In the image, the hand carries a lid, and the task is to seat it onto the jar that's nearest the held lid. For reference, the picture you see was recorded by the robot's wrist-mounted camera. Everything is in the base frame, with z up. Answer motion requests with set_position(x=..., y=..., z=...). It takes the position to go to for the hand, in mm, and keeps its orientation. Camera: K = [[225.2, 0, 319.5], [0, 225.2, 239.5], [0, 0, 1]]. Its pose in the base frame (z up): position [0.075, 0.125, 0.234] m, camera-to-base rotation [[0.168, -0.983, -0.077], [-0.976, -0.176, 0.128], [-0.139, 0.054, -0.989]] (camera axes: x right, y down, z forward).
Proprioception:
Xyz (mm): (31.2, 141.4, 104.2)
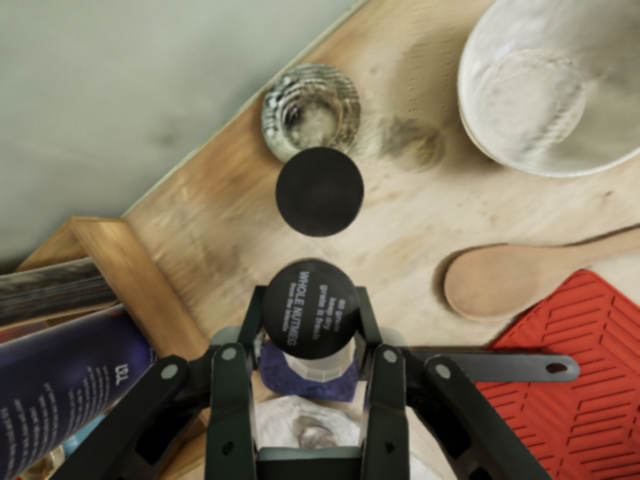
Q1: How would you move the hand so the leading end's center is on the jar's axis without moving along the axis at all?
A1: set_position(x=2.2, y=133.8, z=104.2)

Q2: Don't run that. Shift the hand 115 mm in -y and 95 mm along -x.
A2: set_position(x=-63.8, y=26.4, z=104.2)
